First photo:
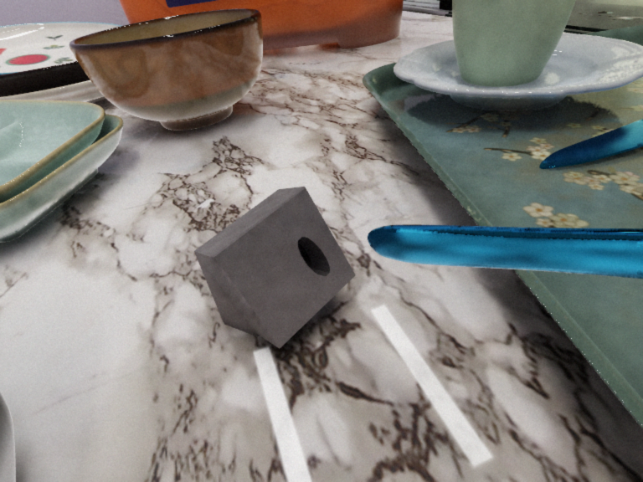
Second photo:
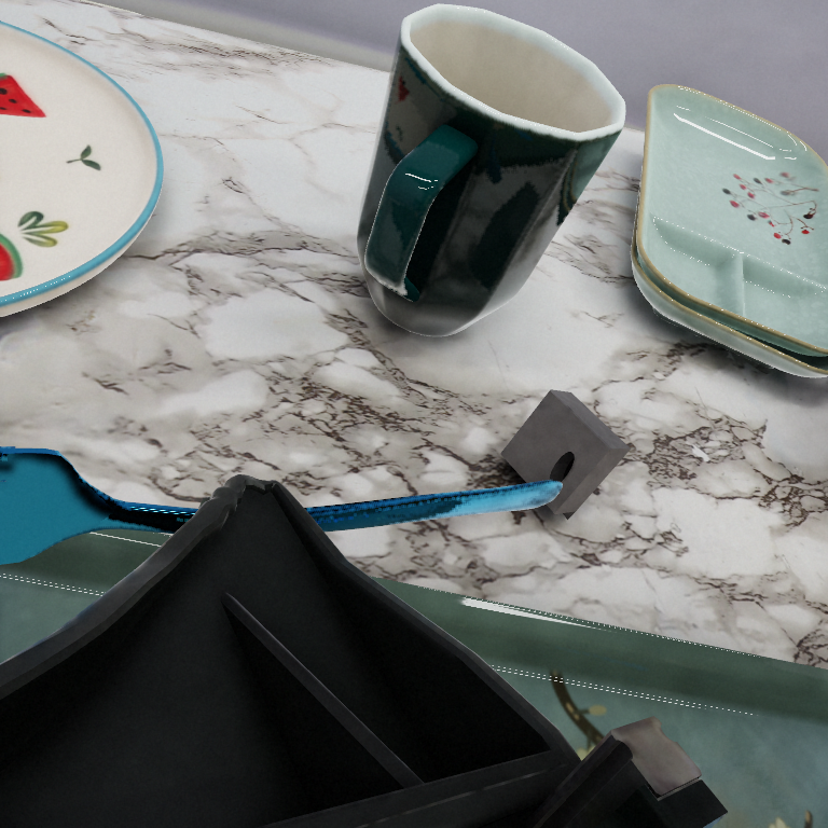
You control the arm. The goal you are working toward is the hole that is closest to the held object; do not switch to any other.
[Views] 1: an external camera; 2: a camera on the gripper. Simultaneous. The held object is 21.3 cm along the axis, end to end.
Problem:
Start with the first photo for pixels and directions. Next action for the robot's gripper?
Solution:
Shift the held object 6.3 mm down in the image and 7.7 mm towards the camera. Then slide it straight in.
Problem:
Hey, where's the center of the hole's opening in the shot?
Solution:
(314, 257)
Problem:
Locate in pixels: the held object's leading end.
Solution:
(371, 243)
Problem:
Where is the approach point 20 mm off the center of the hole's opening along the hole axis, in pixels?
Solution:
(357, 265)
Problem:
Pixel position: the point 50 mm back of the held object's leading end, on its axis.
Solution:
(581, 264)
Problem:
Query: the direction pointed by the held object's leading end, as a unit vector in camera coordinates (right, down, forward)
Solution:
[-0.55, -0.06, 0.83]
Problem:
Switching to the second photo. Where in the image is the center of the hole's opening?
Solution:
(561, 468)
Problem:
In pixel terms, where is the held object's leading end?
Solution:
(558, 491)
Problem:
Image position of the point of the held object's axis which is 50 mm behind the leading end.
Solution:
(473, 500)
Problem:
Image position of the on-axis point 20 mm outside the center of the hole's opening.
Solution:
(533, 469)
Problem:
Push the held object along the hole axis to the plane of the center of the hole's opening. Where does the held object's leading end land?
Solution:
(578, 489)
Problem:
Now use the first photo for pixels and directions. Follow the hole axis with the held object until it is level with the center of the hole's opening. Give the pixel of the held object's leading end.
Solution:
(338, 239)
